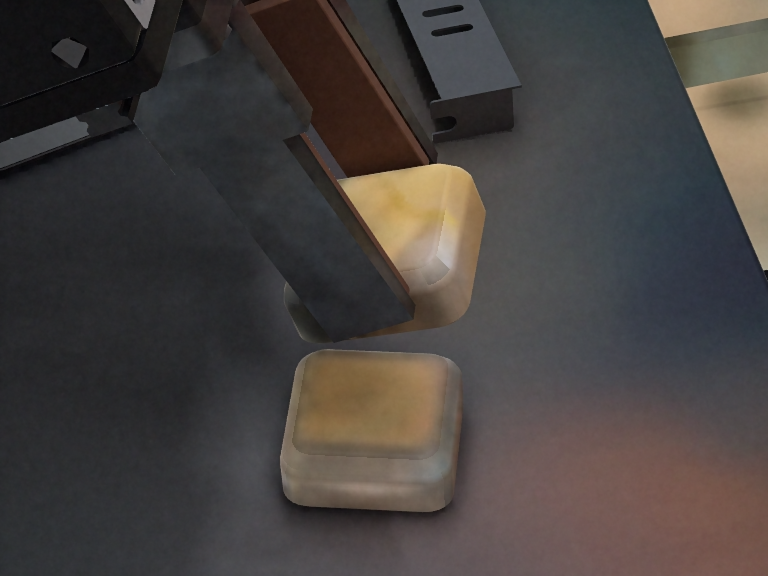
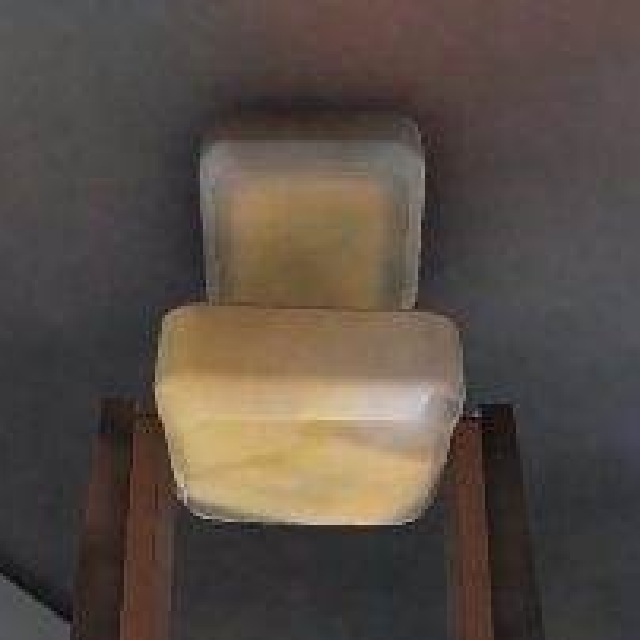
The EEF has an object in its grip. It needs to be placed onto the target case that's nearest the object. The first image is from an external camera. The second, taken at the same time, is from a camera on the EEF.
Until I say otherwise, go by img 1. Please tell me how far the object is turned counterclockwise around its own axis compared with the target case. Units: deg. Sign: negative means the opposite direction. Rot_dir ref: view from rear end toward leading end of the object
-2
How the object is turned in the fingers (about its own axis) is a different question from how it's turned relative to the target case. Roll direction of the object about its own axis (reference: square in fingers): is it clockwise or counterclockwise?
clockwise
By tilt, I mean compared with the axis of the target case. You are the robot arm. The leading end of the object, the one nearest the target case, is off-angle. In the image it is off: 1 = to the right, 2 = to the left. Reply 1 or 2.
1
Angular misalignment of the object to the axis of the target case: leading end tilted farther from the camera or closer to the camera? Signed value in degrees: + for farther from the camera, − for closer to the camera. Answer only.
-3
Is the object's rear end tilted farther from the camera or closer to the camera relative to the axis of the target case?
farther
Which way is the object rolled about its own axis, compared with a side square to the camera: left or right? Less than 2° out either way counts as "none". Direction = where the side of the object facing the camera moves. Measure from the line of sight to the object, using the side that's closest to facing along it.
left
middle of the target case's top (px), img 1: (370, 402)
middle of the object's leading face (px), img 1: (394, 274)
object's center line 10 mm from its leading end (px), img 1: (377, 236)
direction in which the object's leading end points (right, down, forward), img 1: [0.32, 0.70, 0.63]
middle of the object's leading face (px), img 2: (307, 379)
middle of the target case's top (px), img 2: (311, 250)
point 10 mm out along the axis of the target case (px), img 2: (310, 291)
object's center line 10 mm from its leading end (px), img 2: (307, 453)
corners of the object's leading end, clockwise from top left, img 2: (158, 295), (464, 305), (430, 443), (179, 436)
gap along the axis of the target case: 35.0 mm
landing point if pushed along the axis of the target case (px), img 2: (310, 215)
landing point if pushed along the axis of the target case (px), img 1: (403, 403)
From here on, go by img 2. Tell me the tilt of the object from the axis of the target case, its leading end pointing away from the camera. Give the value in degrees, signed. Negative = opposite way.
-16
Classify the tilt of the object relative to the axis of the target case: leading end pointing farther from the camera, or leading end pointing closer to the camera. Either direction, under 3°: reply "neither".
closer
